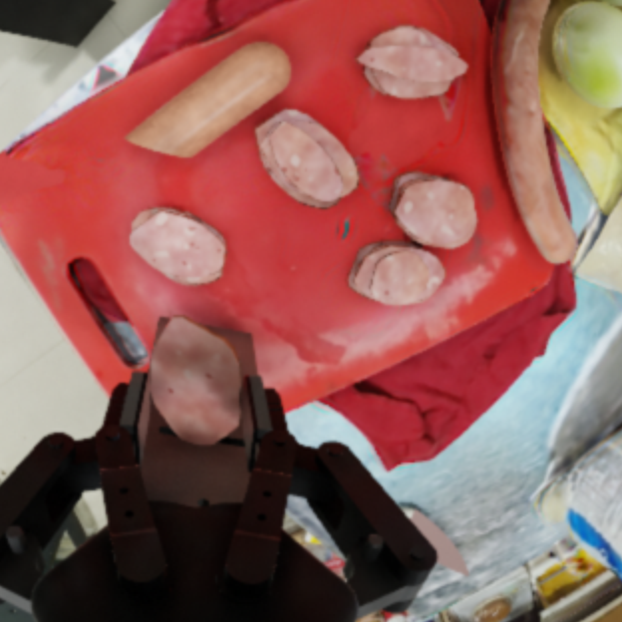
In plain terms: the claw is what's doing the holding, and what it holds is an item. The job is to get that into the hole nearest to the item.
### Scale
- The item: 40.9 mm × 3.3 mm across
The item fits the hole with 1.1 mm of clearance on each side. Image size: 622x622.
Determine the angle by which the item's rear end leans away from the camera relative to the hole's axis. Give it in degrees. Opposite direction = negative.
-3
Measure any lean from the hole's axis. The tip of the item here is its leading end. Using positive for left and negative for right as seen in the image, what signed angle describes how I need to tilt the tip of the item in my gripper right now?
13°
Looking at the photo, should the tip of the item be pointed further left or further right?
It should be pointed further left.
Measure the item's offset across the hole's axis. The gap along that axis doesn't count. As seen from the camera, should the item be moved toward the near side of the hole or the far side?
far
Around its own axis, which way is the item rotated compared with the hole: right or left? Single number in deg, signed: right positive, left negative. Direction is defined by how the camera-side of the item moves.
-18
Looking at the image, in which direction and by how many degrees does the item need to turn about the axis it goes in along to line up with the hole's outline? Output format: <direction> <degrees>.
counterclockwise 18
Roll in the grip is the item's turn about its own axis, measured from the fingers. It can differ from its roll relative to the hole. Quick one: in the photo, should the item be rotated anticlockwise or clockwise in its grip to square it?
It should be rotated anticlockwise in its grip.
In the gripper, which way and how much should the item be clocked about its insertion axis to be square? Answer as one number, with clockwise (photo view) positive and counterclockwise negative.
-19°
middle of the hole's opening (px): (204, 437)
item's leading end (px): (198, 443)
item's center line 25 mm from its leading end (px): (195, 399)
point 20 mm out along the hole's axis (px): (212, 404)
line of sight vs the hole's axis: 50°
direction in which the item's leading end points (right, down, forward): [0.00, 0.93, 0.38]
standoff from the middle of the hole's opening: 4.1 mm
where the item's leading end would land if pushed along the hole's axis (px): (196, 450)
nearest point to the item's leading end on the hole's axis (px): (205, 430)
